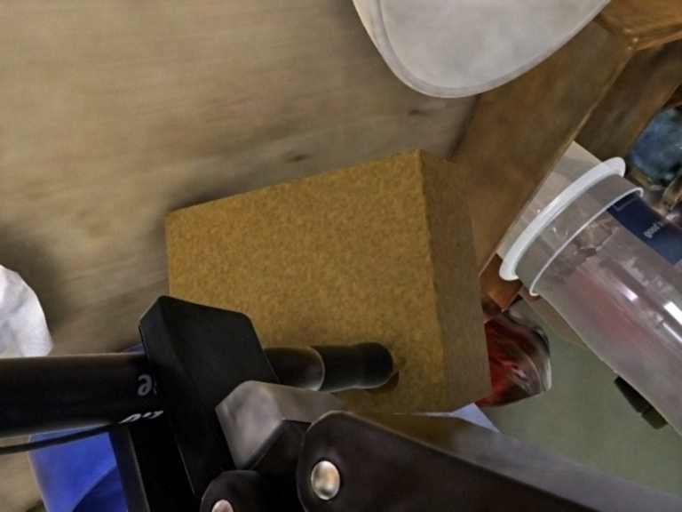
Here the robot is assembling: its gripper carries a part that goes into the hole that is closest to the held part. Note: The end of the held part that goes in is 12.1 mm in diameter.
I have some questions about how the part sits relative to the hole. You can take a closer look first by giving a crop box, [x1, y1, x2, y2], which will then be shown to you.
[320, 290, 500, 470]
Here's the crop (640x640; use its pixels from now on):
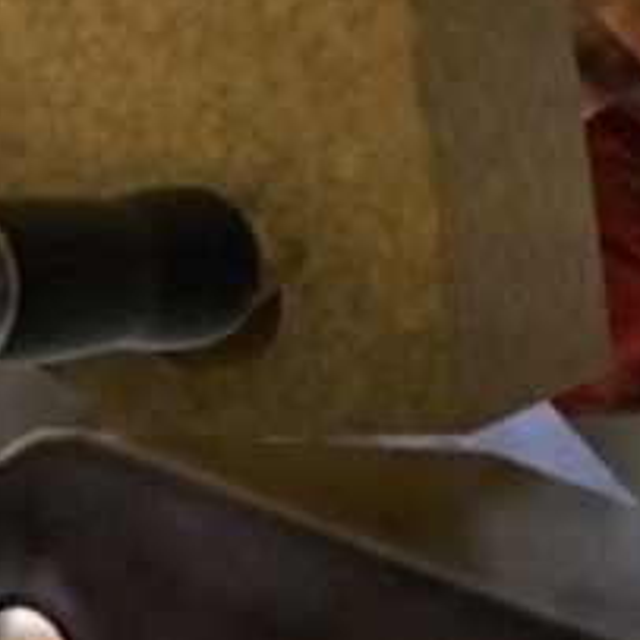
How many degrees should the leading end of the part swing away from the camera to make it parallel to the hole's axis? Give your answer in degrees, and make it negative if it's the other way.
1
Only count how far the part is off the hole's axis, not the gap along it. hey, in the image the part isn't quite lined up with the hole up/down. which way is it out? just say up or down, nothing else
up
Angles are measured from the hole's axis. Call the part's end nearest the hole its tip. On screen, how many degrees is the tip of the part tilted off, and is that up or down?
4°, down
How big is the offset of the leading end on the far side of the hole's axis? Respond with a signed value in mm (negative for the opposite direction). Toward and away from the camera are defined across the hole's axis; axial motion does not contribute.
-9.8
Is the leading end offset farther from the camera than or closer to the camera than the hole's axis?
Closer
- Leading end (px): (292, 255)
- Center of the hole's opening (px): (206, 293)
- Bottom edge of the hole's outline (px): (226, 377)
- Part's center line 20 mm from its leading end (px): (161, 267)
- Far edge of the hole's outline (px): (137, 310)
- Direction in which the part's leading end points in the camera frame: [0.56, 0.09, 0.82]
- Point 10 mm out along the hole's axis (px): (147, 308)
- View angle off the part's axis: 29°
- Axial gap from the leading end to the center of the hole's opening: 2.1 mm
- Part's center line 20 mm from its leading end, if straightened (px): (170, 283)
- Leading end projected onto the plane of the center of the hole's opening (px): (303, 252)
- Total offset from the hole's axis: 9.9 mm
